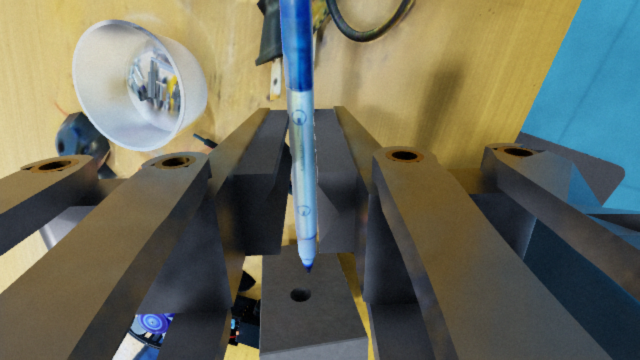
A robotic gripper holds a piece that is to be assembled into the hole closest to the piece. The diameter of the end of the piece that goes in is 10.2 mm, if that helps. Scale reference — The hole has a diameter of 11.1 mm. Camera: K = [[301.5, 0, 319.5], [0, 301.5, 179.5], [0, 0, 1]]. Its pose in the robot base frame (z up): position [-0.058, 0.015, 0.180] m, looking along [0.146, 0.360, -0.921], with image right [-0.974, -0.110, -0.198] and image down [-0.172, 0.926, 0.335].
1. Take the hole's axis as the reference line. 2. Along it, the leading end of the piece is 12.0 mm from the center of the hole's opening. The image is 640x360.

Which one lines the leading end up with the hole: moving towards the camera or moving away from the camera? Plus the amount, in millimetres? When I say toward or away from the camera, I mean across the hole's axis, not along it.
towards, 1 mm
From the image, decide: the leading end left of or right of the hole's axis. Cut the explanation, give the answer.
right
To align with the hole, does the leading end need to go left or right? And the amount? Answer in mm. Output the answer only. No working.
left, 5 mm
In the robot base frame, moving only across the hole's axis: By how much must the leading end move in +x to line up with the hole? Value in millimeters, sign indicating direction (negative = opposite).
4
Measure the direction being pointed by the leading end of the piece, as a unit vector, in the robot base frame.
[-0.08, 0.97, -0.22]
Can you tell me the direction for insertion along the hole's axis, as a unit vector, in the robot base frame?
[-0.14, 0.99, 0.00]
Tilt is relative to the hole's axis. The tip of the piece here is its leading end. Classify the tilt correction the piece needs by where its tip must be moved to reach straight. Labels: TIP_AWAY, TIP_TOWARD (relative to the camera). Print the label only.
TIP_TOWARD
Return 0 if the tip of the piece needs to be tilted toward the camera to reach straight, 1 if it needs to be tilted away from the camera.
0
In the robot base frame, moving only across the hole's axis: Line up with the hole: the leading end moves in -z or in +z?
+z
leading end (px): (308, 273)
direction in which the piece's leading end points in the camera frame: [0.01, 0.84, 0.55]
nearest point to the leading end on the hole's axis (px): (299, 275)
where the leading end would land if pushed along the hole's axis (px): (309, 292)
